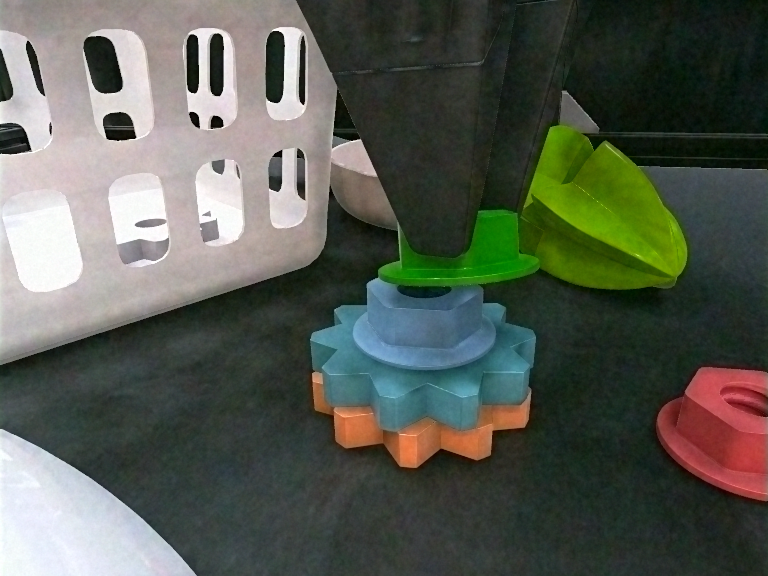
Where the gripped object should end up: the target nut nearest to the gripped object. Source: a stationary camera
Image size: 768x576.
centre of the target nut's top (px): (424, 286)
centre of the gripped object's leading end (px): (457, 272)
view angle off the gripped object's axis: 80°
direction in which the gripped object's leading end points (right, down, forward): [0.08, 0.98, 0.18]
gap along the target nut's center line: 0.0061 m
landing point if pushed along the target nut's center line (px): (456, 298)
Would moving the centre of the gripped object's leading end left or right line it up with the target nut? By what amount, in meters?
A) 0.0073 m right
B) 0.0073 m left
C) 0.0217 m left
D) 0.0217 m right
B
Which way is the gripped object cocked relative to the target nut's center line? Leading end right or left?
right
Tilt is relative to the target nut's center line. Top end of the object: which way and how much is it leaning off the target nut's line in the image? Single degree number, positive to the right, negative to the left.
-5°
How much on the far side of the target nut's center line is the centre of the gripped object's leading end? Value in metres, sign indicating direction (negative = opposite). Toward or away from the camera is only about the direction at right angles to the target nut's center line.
-0.0062
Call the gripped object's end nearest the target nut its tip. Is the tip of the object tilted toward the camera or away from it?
toward
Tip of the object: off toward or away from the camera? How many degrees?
Toward, 13°
